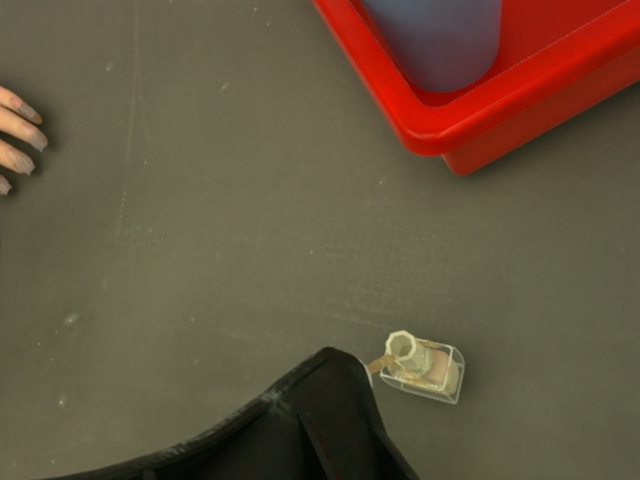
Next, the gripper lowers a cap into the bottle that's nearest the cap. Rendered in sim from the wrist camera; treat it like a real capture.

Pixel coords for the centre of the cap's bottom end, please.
(392, 357)
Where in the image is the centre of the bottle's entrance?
(401, 345)
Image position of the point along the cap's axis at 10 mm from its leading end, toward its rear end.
(378, 364)
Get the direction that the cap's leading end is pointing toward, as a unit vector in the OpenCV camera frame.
[0.58, -0.09, 0.81]
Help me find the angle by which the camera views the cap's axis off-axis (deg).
33
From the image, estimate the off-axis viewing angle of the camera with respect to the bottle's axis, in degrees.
18
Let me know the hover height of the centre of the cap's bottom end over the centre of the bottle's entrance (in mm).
2.5
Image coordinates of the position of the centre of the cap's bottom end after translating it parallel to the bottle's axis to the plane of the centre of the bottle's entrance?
(394, 358)
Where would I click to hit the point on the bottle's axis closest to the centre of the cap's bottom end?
(399, 344)
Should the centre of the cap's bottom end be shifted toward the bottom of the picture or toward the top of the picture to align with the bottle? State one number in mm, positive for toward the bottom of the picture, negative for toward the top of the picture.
-4.3
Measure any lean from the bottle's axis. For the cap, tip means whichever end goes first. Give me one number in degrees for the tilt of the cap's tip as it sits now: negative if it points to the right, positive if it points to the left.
-17°
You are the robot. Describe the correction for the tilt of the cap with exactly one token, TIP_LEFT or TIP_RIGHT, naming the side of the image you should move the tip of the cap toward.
TIP_LEFT
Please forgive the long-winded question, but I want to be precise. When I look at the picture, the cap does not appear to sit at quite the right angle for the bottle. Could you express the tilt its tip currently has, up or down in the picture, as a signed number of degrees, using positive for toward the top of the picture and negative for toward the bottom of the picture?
+24°
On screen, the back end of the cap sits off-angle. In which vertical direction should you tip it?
Up
